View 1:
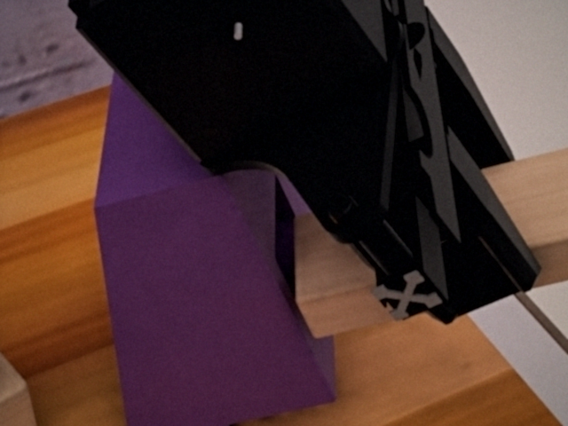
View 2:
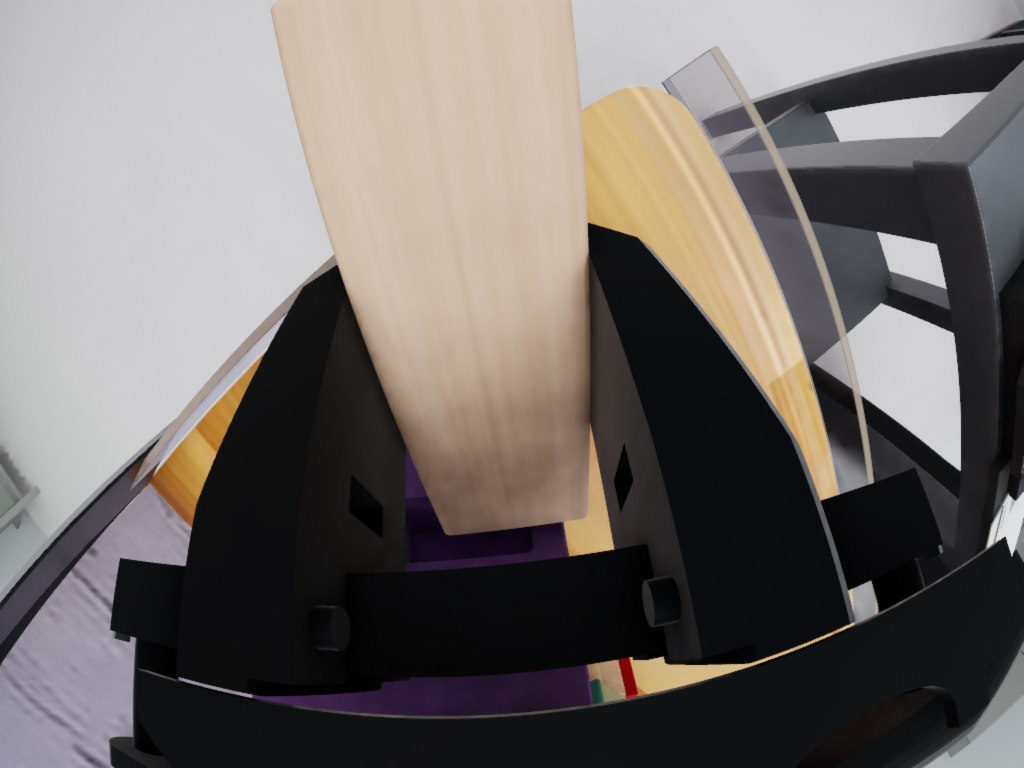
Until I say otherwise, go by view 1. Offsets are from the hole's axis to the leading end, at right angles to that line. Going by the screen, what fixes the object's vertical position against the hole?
Bring it higher
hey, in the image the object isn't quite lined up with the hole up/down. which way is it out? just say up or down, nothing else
down
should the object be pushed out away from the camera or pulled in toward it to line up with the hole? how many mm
pushed out away from the camera, 6.9 mm
